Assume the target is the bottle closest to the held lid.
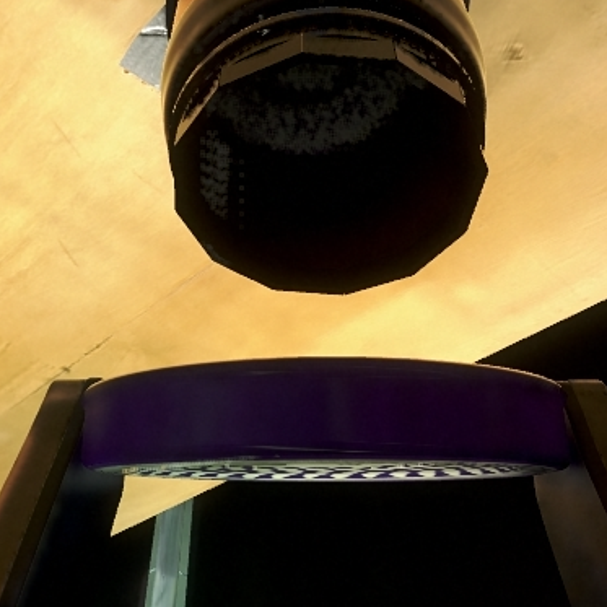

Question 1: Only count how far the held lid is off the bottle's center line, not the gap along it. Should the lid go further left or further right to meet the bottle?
right

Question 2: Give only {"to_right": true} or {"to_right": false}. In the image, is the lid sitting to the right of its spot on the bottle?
{"to_right": false}

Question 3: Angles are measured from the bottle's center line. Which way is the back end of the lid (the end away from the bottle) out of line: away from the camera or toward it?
Away from the camera
